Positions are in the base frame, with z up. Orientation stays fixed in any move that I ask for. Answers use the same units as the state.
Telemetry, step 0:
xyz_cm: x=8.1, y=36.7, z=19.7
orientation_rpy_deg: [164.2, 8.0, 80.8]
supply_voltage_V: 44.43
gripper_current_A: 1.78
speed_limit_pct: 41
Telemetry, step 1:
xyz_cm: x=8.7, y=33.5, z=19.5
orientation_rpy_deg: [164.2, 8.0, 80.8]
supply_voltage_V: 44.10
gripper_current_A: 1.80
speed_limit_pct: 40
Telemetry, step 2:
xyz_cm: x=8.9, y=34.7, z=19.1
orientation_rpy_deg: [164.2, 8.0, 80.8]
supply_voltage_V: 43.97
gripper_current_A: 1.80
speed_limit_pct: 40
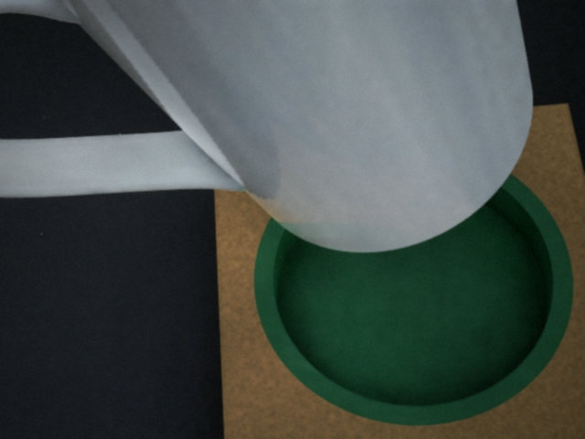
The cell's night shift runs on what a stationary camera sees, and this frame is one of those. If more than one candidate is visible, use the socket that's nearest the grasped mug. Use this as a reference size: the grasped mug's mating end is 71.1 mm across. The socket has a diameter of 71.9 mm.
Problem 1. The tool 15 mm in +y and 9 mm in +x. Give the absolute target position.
x=9.8, y=36.2, z=19.1
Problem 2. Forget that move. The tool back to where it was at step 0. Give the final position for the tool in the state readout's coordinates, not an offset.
x=8.1, y=36.7, z=19.7
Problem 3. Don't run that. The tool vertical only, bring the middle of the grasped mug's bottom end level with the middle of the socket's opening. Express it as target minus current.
x=0.0, y=0.0, z=-4.5
